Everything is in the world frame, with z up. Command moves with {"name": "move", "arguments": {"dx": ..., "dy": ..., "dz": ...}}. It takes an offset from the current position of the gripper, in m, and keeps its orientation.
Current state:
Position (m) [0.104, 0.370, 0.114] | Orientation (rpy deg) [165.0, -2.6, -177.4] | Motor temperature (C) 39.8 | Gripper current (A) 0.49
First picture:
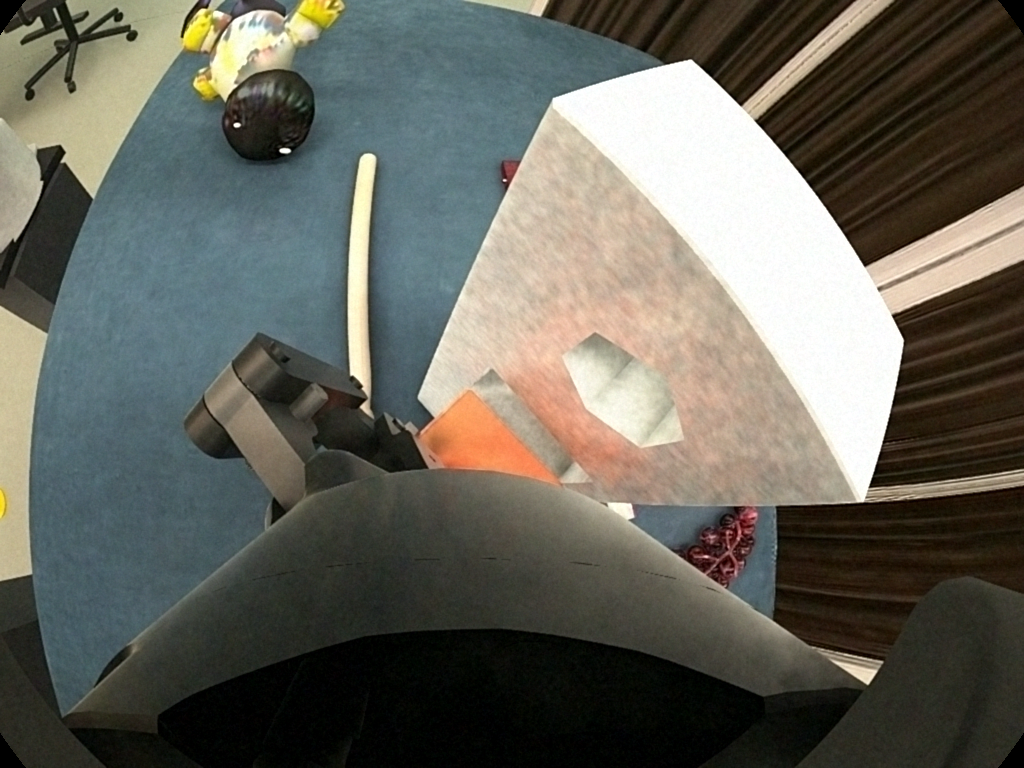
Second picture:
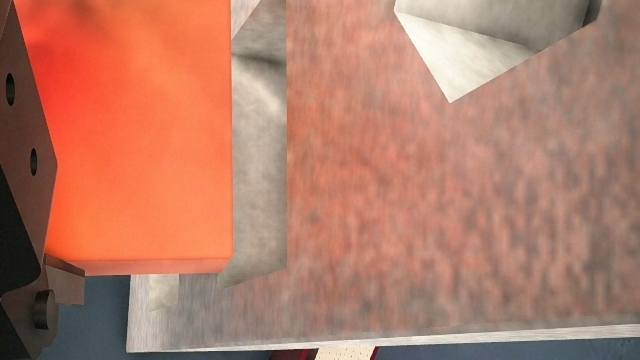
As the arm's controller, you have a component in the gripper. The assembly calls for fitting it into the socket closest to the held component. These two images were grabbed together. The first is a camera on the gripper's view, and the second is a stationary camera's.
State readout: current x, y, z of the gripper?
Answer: [0.104, 0.370, 0.114]

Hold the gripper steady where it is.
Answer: {"name": "move", "arguments": {"dx": 0.000, "dy": 0.000, "dz": 0.000}}
